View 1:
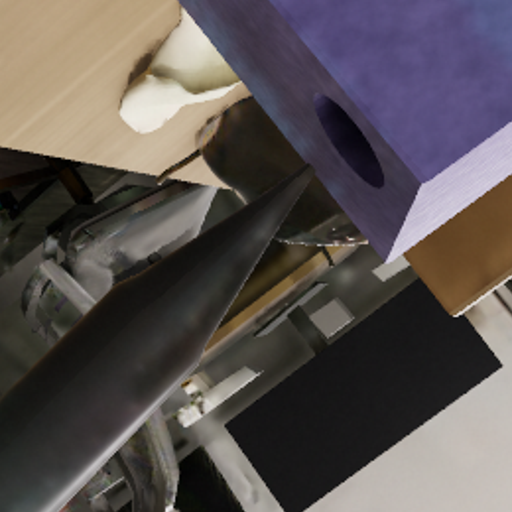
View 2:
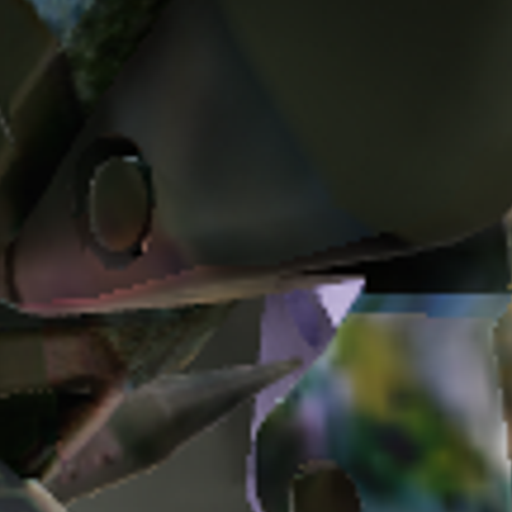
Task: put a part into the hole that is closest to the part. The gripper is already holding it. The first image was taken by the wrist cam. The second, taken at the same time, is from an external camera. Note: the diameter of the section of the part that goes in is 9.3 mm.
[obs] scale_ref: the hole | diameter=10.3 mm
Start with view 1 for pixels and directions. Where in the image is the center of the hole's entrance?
(348, 141)

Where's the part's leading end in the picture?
(311, 167)

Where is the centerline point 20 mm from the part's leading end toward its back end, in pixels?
(164, 317)

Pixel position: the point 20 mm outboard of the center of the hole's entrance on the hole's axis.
(167, 268)

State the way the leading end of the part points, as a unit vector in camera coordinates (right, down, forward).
[0.70, -0.70, 0.15]

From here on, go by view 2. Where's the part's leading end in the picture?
(299, 361)

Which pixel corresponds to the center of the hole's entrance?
(300, 309)

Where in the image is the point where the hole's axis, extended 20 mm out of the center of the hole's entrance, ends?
(147, 369)

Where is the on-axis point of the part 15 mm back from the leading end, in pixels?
(189, 404)

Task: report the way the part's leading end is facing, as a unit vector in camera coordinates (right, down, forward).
[0.92, -0.34, 0.21]

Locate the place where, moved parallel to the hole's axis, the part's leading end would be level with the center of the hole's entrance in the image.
(321, 352)

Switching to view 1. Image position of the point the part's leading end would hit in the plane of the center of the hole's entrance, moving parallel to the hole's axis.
(335, 150)

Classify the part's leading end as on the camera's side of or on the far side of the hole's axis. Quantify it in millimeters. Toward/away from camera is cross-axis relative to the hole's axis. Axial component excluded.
5.9 mm to the far side

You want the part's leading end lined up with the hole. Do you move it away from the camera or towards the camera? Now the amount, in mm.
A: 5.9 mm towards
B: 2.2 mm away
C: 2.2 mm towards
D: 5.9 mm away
A
